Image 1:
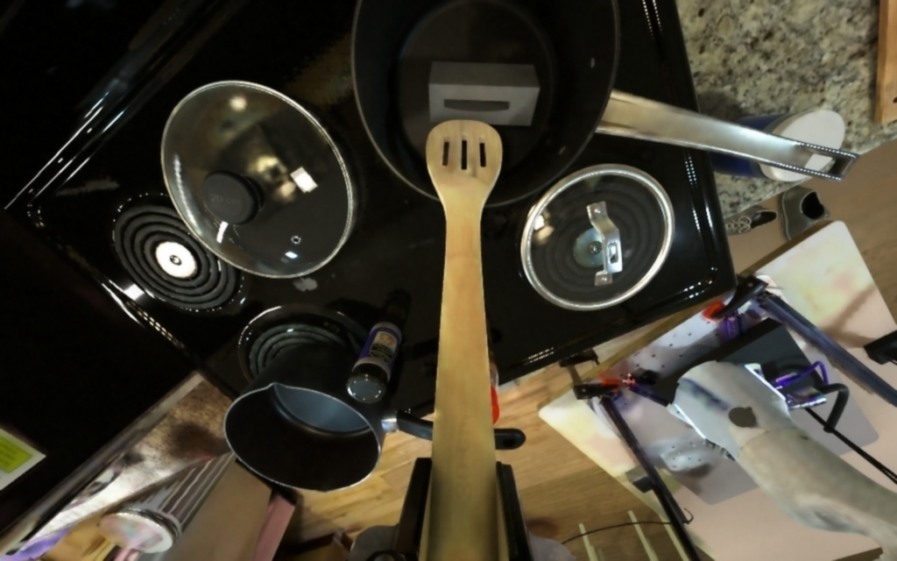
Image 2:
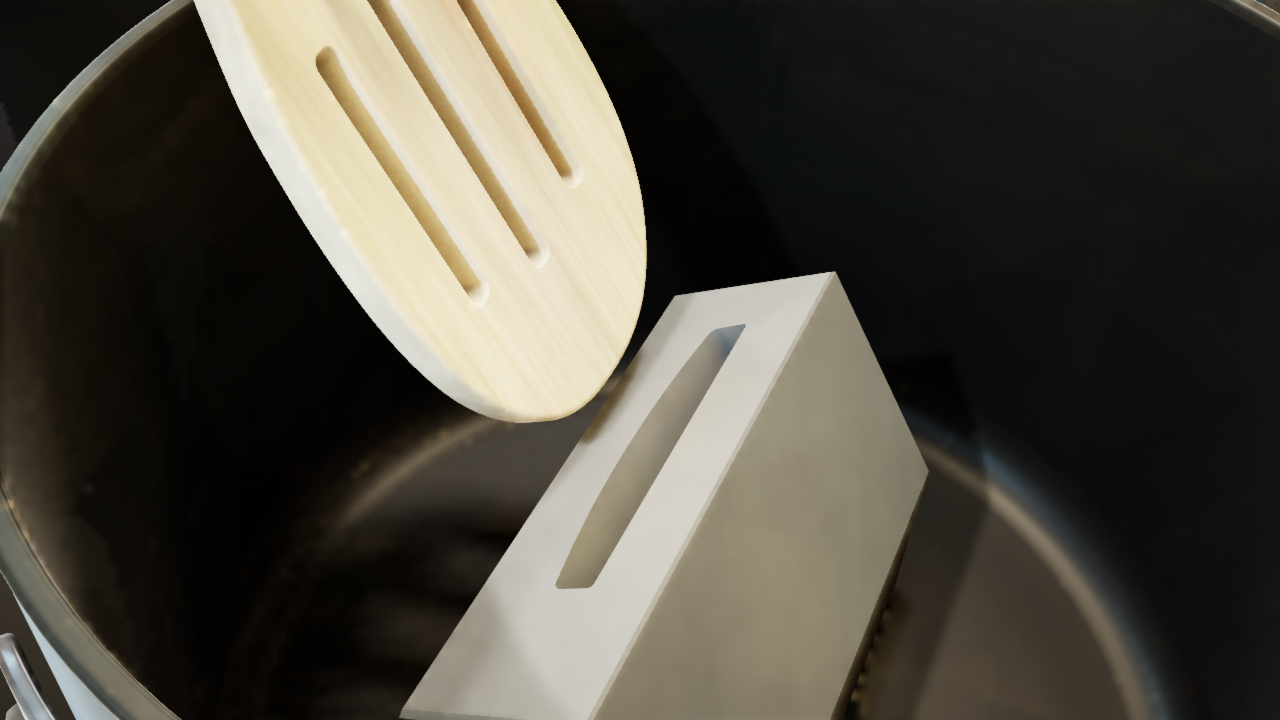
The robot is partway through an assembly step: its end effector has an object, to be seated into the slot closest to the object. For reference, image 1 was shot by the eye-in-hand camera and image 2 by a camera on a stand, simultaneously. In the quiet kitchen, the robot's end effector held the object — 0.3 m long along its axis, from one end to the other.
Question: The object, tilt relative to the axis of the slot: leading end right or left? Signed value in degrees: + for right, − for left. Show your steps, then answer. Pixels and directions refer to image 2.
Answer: Leading end at [600, 375]
50 mm back along its center line: [429, 85]
If it were straight, that would be at [427, 86]
The difference has a component of 2.3 px right
At about 7.6 px/mm, that's 2.3 / 7.6 = 0.3 mm
Its tail end leans asin(0.3 / 50) = 0° that way
So: 0
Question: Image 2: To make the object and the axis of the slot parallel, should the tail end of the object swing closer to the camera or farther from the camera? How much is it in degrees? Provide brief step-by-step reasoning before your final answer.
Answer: If it were straight, the object would be seen about 63° from end-on
It's seen about 62° from end-on
Its tail end leans 63 - 62 = 1° closer to the camera, so its leading end points farther from the camera
So: Farther, 1°
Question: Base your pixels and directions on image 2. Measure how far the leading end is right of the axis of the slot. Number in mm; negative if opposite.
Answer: -1.2
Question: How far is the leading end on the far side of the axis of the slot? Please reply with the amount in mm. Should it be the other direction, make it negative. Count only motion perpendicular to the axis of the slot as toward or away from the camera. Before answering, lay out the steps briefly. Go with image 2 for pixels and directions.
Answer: Image 2: leading end at [600, 375], slot at [651, 445]
Image 1: leading end at [464, 122], slot at [476, 105]
Let g be the gap along the axis, d the offset away from image 2's camera, and s the offset to the right in image 2
s ≈ -1.2 mm
In image 2 it looks 12.8 mm out along the axis: 0.86 g + 0.52 d = 12.8
In image 1 it looks -10.4 mm across the axis (right is positive): -0.8 d - 0.6 s = -10.4
Solving: g = 6.5 mm, d = 13.9 mm
So: 13.9
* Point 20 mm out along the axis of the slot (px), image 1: [476, 118]
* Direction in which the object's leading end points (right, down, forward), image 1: [0.04, -0.83, 0.56]
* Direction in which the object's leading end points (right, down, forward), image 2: [0.43, 0.77, 0.47]
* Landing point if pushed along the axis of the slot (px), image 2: [620, 409]
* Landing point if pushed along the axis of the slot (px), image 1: [464, 118]
